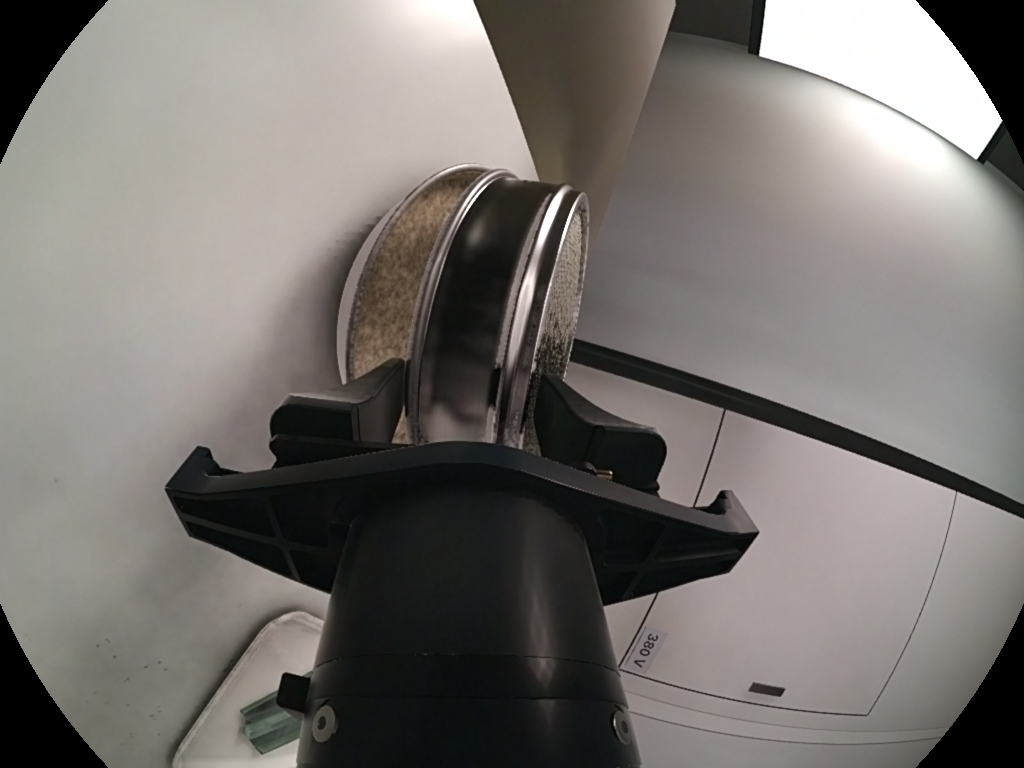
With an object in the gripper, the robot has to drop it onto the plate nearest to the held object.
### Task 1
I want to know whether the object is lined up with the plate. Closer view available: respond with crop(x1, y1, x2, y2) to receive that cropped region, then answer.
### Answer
crop(240, 40, 780, 580)
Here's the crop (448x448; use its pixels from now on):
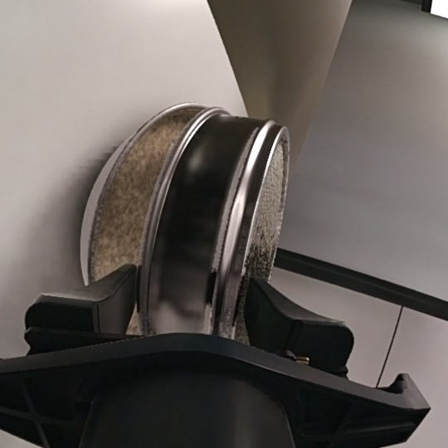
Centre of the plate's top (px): (188, 235)
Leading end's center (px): (203, 245)
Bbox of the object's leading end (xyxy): [134, 107, 238, 377]
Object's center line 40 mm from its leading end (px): (253, 255)
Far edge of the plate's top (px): (232, 249)
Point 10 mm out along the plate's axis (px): (198, 238)
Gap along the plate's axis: 21 mm
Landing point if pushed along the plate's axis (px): (180, 239)
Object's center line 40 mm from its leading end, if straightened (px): (250, 259)
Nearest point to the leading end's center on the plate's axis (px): (210, 242)
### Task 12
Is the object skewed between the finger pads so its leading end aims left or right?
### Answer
Left
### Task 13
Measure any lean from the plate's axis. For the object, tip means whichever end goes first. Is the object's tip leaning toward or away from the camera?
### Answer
It's leaning toward the camera.
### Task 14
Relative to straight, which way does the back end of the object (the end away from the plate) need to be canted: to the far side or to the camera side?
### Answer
Camera side
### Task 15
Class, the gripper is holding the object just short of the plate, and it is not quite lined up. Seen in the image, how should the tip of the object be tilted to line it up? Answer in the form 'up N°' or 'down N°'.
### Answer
up 5°
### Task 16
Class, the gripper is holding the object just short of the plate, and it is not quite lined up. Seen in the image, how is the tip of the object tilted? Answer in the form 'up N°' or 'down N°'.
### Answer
down 5°
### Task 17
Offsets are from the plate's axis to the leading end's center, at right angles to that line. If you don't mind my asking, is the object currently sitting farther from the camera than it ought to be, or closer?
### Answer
closer
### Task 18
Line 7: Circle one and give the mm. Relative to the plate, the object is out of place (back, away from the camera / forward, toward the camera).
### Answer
Forward, toward the camera, 11 mm
